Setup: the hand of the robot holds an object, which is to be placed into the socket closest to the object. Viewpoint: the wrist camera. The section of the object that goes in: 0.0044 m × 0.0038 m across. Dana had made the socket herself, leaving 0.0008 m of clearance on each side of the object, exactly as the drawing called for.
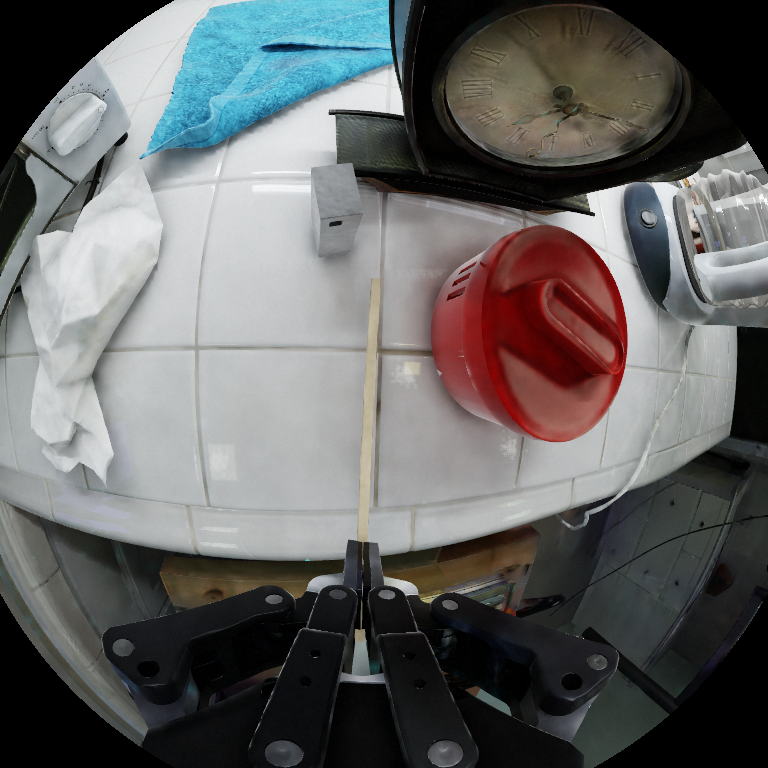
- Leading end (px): (376, 280)
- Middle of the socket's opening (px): (335, 223)
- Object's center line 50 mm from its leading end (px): (369, 387)
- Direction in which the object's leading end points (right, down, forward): [0.05, -0.99, 0.11]
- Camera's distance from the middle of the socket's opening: 14.2 cm
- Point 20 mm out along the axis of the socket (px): (343, 263)
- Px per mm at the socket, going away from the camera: 0.9
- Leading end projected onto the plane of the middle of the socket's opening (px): (364, 224)
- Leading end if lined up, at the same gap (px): (347, 281)
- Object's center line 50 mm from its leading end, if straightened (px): (398, 385)

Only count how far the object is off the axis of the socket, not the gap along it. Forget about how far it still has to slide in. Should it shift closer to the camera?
Yes

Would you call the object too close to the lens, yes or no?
No

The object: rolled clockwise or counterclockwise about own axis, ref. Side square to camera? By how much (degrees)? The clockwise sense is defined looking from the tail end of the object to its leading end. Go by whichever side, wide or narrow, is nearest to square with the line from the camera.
Hard to tell from this view: probably between 22 degrees clockwise and 26 degrees counterclockwise. I'd look again from closer, or from another side.

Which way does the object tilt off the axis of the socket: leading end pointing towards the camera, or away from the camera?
Away

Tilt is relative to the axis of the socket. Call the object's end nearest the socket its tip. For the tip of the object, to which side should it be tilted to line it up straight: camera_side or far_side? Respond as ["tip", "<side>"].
["tip", "camera_side"]

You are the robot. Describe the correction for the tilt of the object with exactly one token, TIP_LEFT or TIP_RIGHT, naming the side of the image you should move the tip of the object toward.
TIP_LEFT

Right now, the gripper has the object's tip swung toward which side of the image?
Right

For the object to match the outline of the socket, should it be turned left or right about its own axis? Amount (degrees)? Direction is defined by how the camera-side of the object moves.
Hard to tell from this view: somewhere between 29 degrees left and 20 degrees right. A closer look or another angle would help.
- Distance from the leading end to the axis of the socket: 15.4 mm
